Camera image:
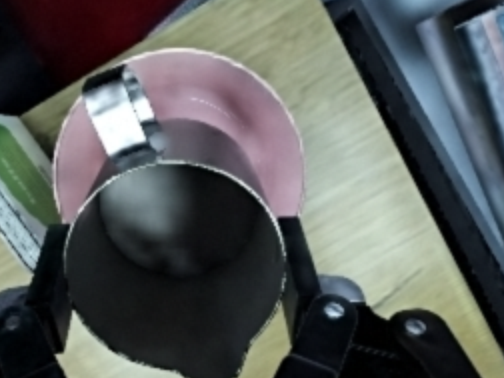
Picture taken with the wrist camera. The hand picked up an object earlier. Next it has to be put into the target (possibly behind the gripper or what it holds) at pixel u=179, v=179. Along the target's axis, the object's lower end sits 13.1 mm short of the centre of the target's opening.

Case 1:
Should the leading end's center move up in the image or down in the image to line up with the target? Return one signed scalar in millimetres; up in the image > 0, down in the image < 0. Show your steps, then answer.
Leading end at [178, 201], target at [179, 179]
Gap along the axis ≈ 13.1 mm
Pushed straight in, it lands at [179, 198]
Its miss has a component of 19.0 px down in the image
Scale that way ≈ 2.01 px/mm
Offset = 19.0 / 2.01 = 9.5 mm
So: +9.5
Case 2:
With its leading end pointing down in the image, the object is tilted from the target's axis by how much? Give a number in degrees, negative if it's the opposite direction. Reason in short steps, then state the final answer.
Leading end at [178, 201]
50 mm back along its center line: [176, 236]
If it were straight, that would be at [174, 218]
The difference has a component of 18.0 px down in the image
At about 2.66 px/mm, that's 18.0 / 2.66 = 6.8 mm
Its tail end leans asin(6.8 / 50) = 8° that way, so its leading end points up in the image
So: -8
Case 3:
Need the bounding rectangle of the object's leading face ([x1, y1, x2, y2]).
[96, 118, 260, 277]
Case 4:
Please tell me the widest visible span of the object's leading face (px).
164 px
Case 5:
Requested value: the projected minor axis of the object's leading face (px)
158 px
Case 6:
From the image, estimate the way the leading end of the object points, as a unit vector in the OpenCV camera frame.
[-0.01, -0.28, 0.96]
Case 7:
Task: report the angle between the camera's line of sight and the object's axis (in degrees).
15°
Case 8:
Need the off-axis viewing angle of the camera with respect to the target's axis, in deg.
5°
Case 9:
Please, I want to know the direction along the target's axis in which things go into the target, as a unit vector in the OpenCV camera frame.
[0.01, -0.14, 0.99]
